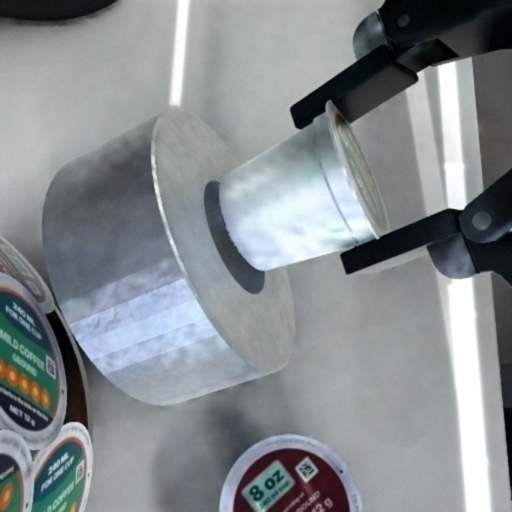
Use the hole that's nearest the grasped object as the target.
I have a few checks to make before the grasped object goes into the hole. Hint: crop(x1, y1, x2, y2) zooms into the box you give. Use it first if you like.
crop(170, 70, 420, 320)
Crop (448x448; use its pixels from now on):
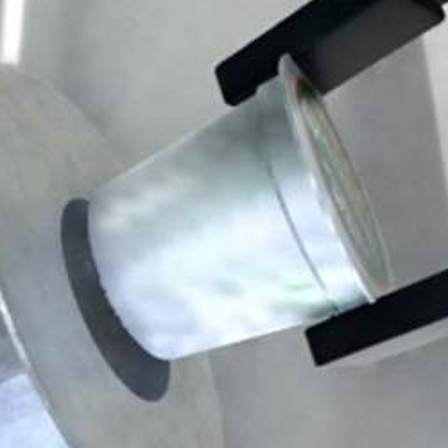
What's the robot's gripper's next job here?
Swing the grasped object's tail end 3.5° away from the camera, pivoting on its leading end. Shift the grasped object 3.1 mm down in the image and 5.8 mm toward the camera. Then push it straight in.
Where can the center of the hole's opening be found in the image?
[119, 298]
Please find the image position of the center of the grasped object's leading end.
[131, 276]
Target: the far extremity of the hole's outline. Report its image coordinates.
[149, 285]
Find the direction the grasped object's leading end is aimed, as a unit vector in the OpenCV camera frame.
[-0.86, 0.34, 0.38]
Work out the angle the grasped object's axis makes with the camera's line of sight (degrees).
67.9
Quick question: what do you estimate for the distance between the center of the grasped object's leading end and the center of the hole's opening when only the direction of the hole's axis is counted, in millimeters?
2.0
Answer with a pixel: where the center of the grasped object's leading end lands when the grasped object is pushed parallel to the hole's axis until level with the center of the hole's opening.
[122, 280]
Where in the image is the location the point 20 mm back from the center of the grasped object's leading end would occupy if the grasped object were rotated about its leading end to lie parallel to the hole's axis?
[223, 236]
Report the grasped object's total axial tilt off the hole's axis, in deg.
3.5
